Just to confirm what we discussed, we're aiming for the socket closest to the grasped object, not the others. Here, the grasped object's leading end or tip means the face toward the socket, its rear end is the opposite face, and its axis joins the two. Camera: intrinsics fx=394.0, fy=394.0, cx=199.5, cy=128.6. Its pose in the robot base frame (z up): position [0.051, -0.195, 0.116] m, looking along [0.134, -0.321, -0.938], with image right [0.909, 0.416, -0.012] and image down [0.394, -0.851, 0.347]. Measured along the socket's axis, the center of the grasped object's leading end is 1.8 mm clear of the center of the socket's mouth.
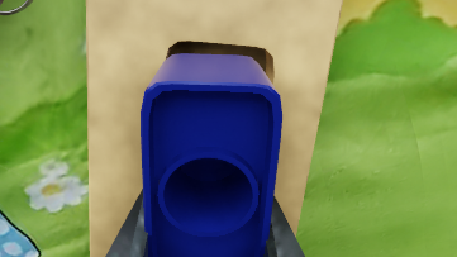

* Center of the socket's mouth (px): (211, 141)
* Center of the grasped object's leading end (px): (208, 143)
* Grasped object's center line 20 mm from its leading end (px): (208, 187)
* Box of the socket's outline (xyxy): [154, 38, 279, 228]
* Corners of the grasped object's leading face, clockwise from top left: (160, 51), (263, 54), (247, 219), (163, 216)
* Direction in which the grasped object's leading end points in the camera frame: [0.02, -0.42, 0.91]
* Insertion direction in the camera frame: [0.01, -0.35, 0.94]
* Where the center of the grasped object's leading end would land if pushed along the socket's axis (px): (208, 140)
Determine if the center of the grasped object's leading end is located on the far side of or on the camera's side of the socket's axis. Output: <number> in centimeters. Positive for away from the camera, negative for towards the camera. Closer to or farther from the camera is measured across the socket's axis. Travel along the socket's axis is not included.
-0.03
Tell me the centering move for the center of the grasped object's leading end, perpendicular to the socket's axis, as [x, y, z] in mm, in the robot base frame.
[1.0, 0.1, 0.0]
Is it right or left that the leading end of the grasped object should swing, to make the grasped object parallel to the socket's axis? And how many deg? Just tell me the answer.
Left, 1°
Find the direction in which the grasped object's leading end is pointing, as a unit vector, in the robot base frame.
[-0.03, 0.08, -1.00]
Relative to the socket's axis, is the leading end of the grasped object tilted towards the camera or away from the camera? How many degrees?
Towards, 5°
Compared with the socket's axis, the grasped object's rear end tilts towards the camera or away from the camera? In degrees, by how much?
Away, 5°
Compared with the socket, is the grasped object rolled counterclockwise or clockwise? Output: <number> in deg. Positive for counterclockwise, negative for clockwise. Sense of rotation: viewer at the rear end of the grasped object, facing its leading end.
+3
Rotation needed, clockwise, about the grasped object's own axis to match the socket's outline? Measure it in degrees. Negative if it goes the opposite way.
+3
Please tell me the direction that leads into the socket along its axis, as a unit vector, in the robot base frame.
[0.00, 0.00, -1.00]
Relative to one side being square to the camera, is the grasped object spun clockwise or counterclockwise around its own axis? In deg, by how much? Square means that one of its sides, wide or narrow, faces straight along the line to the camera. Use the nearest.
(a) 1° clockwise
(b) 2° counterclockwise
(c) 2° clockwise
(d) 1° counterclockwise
c
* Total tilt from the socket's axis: 5°
